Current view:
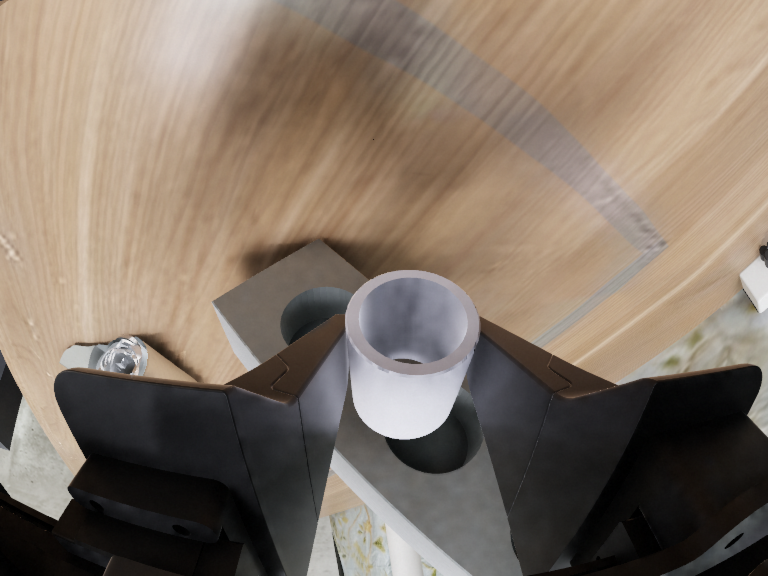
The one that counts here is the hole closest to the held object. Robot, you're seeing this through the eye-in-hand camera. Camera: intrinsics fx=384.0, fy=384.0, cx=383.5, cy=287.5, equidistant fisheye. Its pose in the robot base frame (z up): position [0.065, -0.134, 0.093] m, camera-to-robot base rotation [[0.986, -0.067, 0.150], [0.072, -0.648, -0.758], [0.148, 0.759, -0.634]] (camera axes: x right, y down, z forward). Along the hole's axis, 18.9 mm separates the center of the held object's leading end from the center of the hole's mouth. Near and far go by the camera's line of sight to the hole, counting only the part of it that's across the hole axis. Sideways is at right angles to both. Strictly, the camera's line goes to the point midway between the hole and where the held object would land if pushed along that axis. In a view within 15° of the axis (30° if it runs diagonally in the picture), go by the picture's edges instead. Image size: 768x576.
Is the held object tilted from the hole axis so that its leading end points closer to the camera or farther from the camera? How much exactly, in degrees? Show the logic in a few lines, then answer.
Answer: If it were straight, the held object would be seen about 26° from end-on
It's seen about 27° from end-on
Its tail end leans 27 - 26 = 1° farther from the camera, so its leading end points closer to the camera
=> closer, 1 degree

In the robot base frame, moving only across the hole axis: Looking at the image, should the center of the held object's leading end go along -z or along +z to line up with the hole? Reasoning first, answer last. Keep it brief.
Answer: Move right ≈ 14.3 mm, along [0.86, 0.00, 0.52]
Move farther from the camera ≈ 1.6 mm, along [0.52, 0.00, -0.86]
z: 14.3 × 0.52 + 1.6 × -0.86 = 6.1 mm
=> +z

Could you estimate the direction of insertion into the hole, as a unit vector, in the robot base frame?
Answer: [0.00, -1.00, 0.00]

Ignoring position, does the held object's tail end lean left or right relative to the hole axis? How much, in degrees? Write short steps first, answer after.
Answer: Leading end at (403, 392)
30 mm back along its center line: (410, 341)
If it were straight, that would be at (416, 344)
The difference has a component of 6.6 px left
At about 3.75 px/mm, that's 6.6 / 3.75 = 1.8 mm
Its tail end leans asin(1.8 / 30) = 3° that way, so its leading end points right
=> left, 3 degrees

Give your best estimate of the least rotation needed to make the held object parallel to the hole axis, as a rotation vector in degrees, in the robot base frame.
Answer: [2, 0, -3]

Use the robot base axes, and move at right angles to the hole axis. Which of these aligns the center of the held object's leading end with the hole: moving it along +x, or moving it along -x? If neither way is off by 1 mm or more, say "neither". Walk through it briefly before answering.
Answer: Move right ≈ 14.3 mm, along [0.86, 0.00, 0.52]
Move farther from the camera ≈ 1.6 mm, along [0.52, 0.00, -0.86]
x: 14.3 × 0.86 + 1.6 × 0.52 = 13.1 mm
=> +x

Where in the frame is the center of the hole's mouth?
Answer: (434, 423)

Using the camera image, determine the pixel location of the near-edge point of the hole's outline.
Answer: (416, 470)

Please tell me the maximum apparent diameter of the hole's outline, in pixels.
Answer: 103 px

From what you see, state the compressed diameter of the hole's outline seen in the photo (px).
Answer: 94 px

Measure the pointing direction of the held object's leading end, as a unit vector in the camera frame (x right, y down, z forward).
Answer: [-0.02, 0.67, 0.74]

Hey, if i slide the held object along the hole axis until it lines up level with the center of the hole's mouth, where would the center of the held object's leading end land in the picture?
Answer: (397, 413)
